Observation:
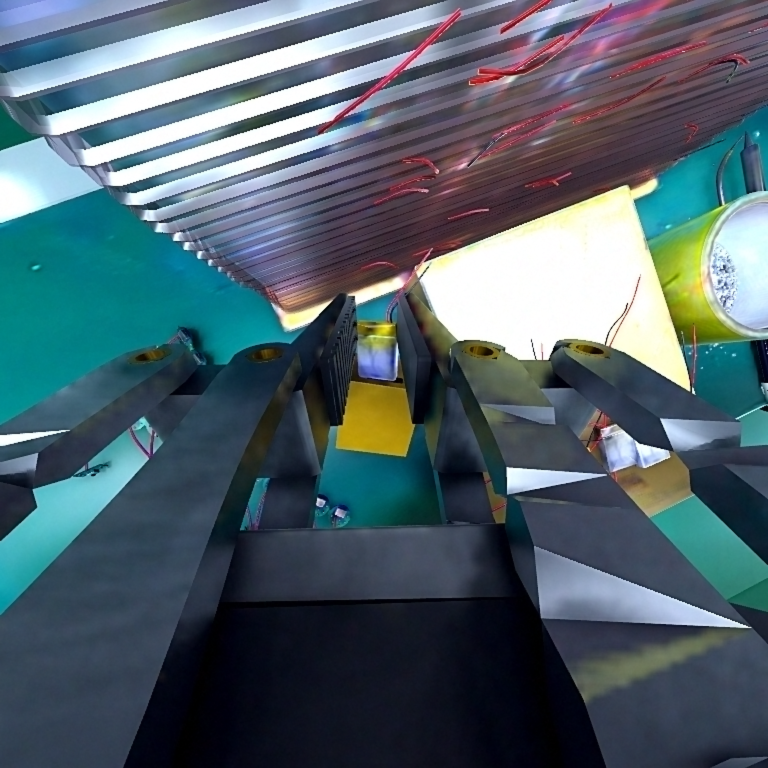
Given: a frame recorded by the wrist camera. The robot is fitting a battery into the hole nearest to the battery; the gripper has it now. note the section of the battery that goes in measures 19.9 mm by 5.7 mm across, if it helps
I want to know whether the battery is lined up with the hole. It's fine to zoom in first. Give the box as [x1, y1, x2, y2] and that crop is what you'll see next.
[250, 200, 460, 410]
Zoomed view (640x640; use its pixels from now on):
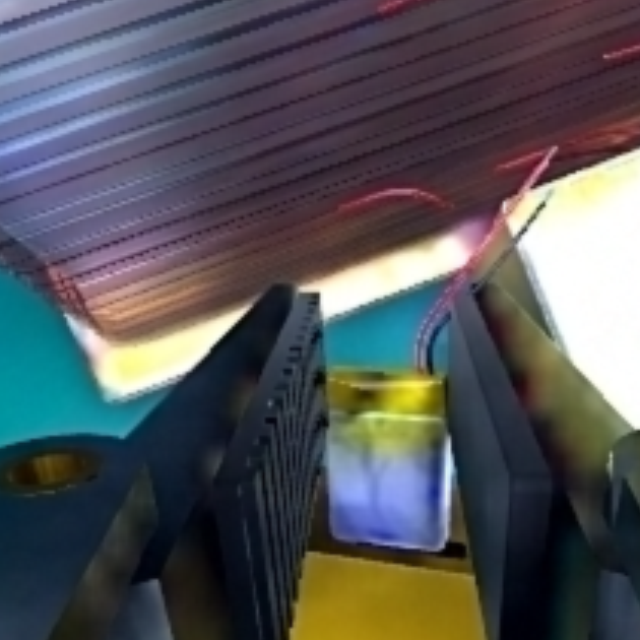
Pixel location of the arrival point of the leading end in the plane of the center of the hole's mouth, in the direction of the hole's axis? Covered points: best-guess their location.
(388, 549)
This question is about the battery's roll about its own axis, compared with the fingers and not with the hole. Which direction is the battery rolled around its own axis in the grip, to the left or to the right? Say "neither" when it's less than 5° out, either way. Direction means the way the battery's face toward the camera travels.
Left
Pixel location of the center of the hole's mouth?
(408, 543)
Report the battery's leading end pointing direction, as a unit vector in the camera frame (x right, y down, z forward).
[0.01, 0.88, 0.48]
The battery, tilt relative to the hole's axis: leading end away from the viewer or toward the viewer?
Away
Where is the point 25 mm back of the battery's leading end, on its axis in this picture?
(387, 397)
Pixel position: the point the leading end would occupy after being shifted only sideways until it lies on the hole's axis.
(409, 534)
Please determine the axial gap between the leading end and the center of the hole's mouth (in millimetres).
1.7
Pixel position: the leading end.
(389, 540)
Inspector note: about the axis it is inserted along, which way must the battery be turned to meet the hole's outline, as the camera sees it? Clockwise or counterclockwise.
counterclockwise
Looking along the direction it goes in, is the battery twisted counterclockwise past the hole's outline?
No.
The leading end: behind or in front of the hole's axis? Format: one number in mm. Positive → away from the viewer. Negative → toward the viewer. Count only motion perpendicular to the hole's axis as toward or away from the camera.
-3.9
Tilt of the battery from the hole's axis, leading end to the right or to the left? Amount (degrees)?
10° right
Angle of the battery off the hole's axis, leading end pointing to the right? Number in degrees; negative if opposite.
10
